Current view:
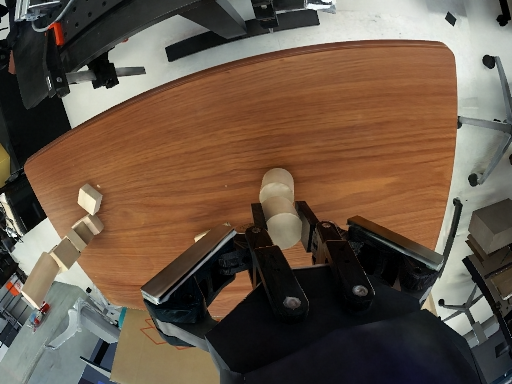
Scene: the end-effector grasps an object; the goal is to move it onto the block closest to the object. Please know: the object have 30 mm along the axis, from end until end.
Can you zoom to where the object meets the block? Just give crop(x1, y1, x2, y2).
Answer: crop(240, 160, 340, 260)
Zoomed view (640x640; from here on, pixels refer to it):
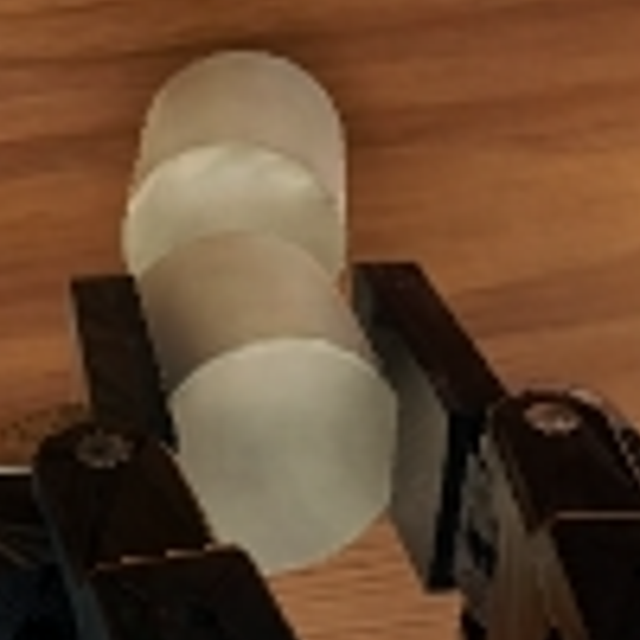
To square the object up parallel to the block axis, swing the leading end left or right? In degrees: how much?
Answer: Right, 11°
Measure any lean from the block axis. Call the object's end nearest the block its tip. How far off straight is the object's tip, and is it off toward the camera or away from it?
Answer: 9°, away from the camera
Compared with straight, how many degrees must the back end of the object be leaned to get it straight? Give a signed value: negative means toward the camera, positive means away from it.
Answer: +9°
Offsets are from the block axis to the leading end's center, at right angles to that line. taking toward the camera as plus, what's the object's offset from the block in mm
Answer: -5.3 mm
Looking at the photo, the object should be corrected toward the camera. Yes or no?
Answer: Yes
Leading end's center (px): (229, 339)
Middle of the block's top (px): (234, 245)
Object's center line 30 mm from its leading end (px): (276, 462)
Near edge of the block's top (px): (240, 143)
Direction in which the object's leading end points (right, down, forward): [-0.09, -0.34, 0.93]
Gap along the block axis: 13.5 mm
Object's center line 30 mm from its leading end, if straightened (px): (218, 498)
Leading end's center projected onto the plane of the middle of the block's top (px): (232, 280)
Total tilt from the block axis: 14°
